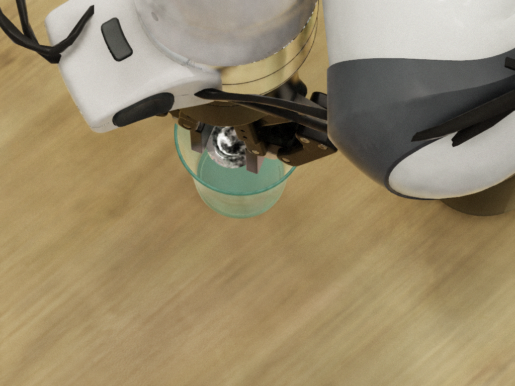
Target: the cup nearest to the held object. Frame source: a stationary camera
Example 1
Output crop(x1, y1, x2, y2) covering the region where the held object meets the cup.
crop(120, 0, 420, 300)
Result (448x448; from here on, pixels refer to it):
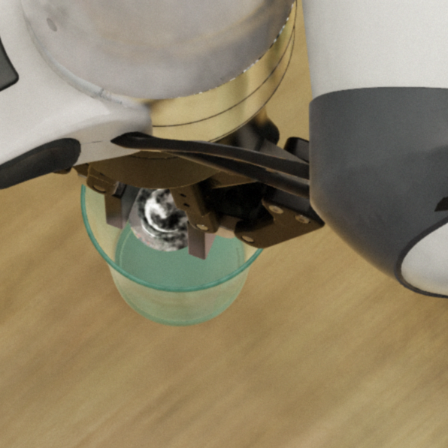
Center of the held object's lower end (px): (167, 213)
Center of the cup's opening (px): (179, 197)
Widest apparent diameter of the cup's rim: 190 px
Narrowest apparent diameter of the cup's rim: 177 px
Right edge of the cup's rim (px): (274, 197)
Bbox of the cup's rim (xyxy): [85, 109, 274, 287]
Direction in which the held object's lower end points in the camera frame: [0.01, 0.31, 0.95]
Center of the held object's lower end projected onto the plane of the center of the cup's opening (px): (167, 220)
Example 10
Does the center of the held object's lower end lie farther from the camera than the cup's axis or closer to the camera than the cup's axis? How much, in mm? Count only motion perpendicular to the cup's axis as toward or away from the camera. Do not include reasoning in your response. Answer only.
Closer, 10 mm
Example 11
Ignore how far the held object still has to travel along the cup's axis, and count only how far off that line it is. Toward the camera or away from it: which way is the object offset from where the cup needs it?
Toward
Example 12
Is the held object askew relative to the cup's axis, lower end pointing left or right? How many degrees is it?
Right, 1°
